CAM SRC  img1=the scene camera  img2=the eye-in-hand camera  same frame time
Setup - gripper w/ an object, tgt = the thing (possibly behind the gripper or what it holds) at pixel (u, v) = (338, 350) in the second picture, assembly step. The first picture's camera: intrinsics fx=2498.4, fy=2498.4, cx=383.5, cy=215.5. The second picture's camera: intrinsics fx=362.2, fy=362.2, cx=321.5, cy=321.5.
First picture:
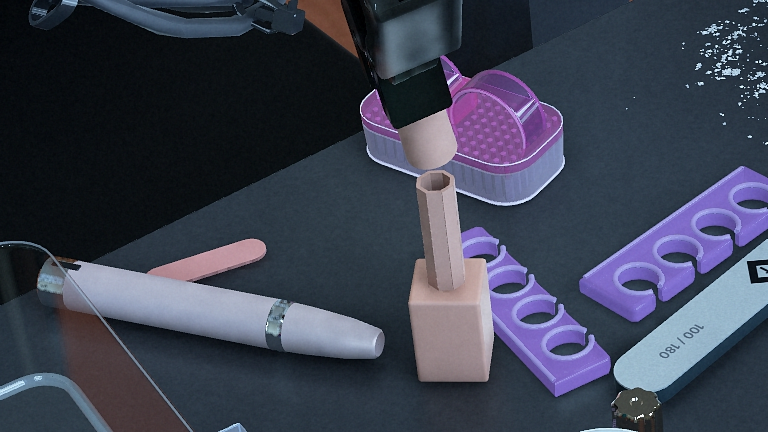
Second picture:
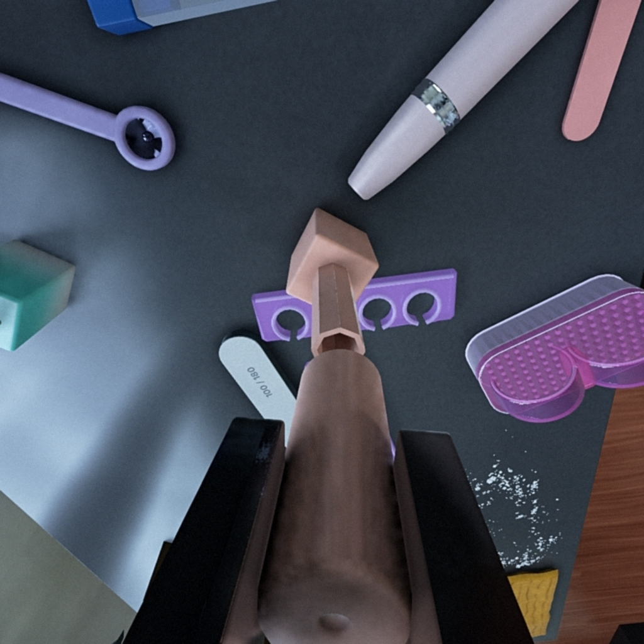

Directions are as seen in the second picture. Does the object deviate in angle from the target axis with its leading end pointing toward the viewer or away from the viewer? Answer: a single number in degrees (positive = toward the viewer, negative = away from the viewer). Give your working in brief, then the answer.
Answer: If it were straight, the object would be seen about 41° from end-on
It's seen about 30° from end-on
Its back end leans 41 - 30 = 11° toward the viewer, so its leading end points away from the viewer
So: -11

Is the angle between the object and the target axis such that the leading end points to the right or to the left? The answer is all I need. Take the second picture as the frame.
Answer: Right
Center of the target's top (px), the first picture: [435, 181]
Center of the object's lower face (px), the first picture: [431, 150]
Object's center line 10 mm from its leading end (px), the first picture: [424, 129]
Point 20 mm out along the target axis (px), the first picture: [429, 134]
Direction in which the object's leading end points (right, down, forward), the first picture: [0.24, 0.67, 0.70]
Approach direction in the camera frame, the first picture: [0.11, 0.78, 0.61]
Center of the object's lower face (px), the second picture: [340, 385]
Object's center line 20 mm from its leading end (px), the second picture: [339, 446]
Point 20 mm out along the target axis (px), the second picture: [343, 406]
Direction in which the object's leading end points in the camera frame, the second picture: [0.06, -0.35, 0.93]
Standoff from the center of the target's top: 13.5 mm
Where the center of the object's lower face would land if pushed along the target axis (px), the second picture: [337, 350]
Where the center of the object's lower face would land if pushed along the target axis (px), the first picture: [435, 181]
